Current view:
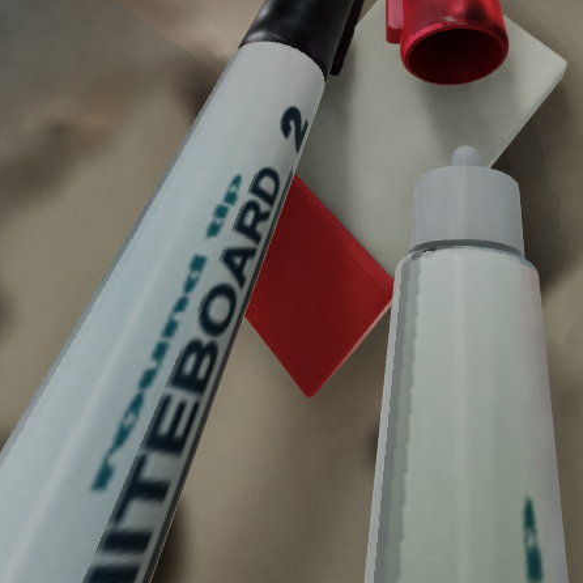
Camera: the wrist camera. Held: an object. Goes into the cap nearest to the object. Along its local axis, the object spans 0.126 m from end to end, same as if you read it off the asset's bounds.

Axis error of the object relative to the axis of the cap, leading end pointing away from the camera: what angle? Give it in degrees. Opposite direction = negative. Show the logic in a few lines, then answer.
If it were straight, the object would be seen about 66° from end-on
It's seen about 62° from end-on
Its tail end leans 66 - 62 = 4° toward the camera, so its leading end points away from the camera
Final answer: 4
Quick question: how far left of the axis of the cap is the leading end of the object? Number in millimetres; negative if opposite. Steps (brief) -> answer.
Leading end at (466, 147), cap at (455, 58)
Gap along the axis ≈ 13.1 mm
Pushed straight in, it lands at (454, 56)
Its miss has a component of 0.5 px left
Scale that way ≈ 7.42 px/mm
Offset = 0.5 / 7.42 = 0.1 mm
Final answer: 0.1
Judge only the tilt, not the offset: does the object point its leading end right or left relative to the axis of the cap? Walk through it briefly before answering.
Leading end at (466, 147)
30 mm back along its center line: (465, 533)
If it were straight, that would be at (514, 528)
The difference has a component of 48.7 px left
At about 13.87 px/mm, that's 48.7 / 13.87 = 3.5 mm
Its tail end leans asin(3.5 / 30) = 7° that way, so its leading end points right
Final answer: Right
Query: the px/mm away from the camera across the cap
4.3
